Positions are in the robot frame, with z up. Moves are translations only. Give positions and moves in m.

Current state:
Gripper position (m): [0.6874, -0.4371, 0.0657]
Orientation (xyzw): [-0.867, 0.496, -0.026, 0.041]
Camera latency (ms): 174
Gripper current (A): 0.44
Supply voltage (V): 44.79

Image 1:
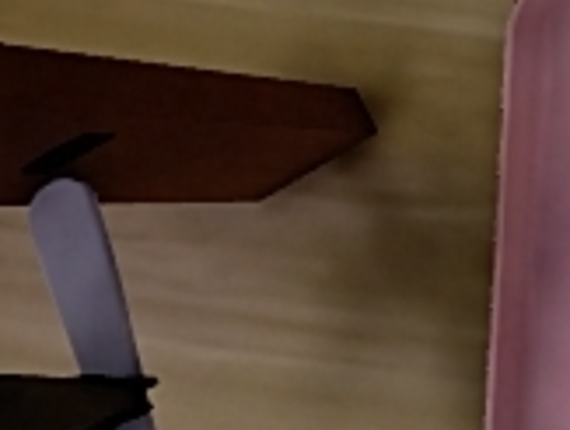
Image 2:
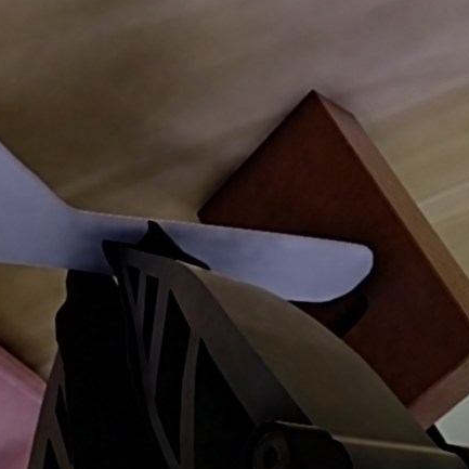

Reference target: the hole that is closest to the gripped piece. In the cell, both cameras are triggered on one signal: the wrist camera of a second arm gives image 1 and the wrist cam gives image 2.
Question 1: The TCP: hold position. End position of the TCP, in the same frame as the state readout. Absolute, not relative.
[0.6874, -0.4371, 0.0657]

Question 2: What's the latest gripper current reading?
0.44 A
